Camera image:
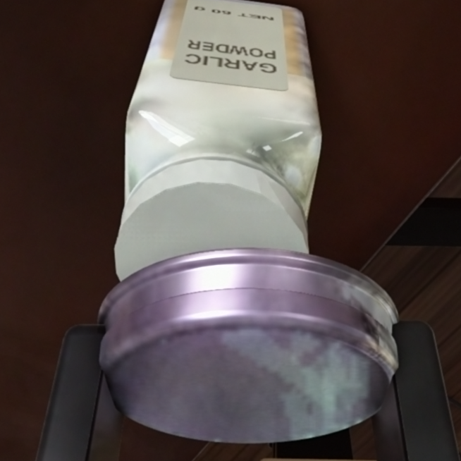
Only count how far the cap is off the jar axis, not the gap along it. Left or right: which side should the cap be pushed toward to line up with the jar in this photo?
left

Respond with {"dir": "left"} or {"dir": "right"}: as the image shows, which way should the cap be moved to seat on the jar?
{"dir": "left"}

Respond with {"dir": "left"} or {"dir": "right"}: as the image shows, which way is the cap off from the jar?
{"dir": "right"}

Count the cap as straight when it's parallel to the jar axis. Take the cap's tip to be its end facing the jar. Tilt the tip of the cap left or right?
Right

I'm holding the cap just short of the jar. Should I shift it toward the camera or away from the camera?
I should shift it away from the camera.

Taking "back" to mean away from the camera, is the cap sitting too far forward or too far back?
too far forward

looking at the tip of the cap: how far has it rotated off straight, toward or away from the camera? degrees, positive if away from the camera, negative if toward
-18.4°

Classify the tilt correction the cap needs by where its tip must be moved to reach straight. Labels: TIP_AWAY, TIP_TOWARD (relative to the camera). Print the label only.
TIP_AWAY

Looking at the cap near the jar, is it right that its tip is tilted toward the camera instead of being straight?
Yes
